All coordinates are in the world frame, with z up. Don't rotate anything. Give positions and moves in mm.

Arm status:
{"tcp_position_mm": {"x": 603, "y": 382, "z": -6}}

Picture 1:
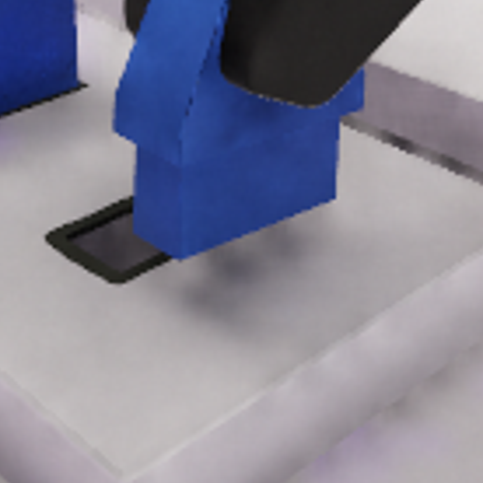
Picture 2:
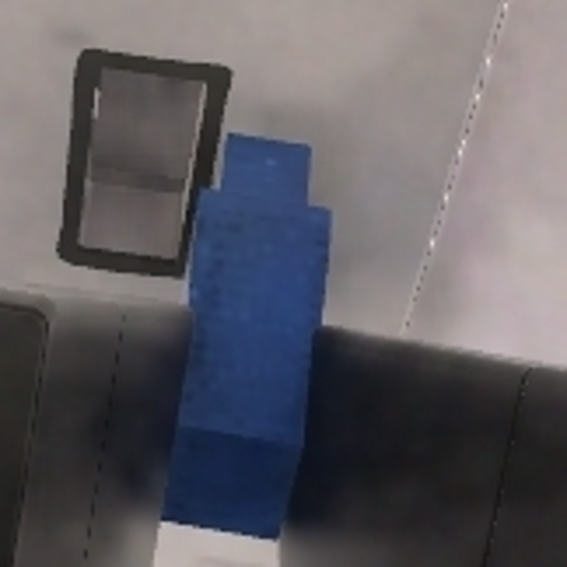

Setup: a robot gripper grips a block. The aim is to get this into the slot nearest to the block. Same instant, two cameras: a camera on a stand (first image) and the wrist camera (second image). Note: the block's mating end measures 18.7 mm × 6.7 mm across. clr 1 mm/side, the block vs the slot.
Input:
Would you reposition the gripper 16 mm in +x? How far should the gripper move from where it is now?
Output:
{"x": 16, "y": 0, "z": 0}
